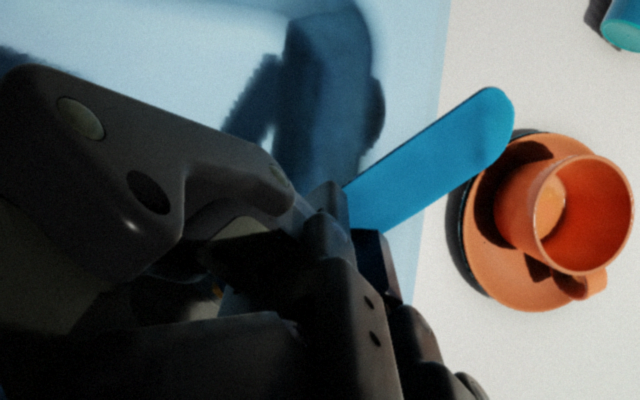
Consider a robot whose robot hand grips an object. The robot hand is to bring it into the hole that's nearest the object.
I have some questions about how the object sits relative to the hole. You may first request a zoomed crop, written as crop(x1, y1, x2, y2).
crop(160, 220, 280, 340)
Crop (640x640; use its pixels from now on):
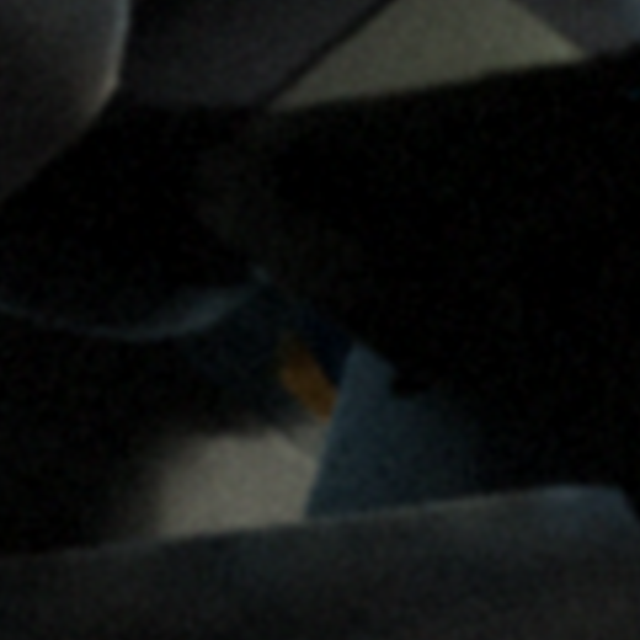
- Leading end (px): (353, 394)
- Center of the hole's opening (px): (394, 445)
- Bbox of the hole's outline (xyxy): [279, 336, 505, 552]
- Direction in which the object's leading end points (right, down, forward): [-0.74, 0.51, 0.44]
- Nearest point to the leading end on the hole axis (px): (412, 430)
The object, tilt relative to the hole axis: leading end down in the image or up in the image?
Up
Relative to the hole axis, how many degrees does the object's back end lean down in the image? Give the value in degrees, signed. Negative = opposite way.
5
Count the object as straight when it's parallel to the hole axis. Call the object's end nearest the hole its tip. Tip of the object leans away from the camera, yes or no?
Yes
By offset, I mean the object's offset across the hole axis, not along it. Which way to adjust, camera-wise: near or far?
Far.
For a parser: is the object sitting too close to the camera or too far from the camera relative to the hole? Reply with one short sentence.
It is too close to the camera.
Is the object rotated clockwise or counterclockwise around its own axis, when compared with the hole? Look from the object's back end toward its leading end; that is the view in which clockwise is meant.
Clockwise
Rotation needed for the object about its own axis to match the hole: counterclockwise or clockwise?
Counterclockwise
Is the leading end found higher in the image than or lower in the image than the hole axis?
Higher
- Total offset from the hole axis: 4.6 mm
